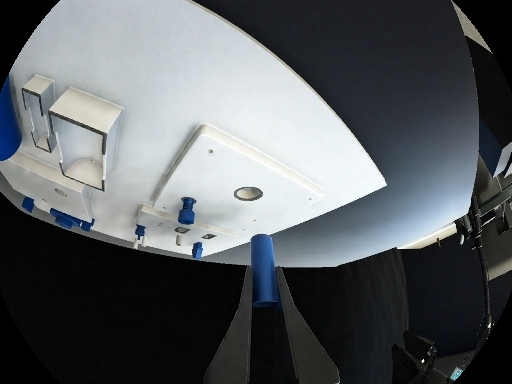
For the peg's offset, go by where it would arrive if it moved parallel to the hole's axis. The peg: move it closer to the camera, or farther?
Closer
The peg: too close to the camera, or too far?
Too far
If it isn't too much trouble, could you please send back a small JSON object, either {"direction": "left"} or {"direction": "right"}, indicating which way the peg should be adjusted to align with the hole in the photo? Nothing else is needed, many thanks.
{"direction": "left"}
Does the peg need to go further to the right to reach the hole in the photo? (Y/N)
N
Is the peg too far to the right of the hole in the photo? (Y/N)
Y
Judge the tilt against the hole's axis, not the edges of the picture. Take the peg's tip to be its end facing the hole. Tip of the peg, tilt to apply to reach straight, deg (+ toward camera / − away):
18°
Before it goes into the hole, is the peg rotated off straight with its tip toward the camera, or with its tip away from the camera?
It's rotated with its tip away from the camera.
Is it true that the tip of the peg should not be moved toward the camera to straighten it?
No
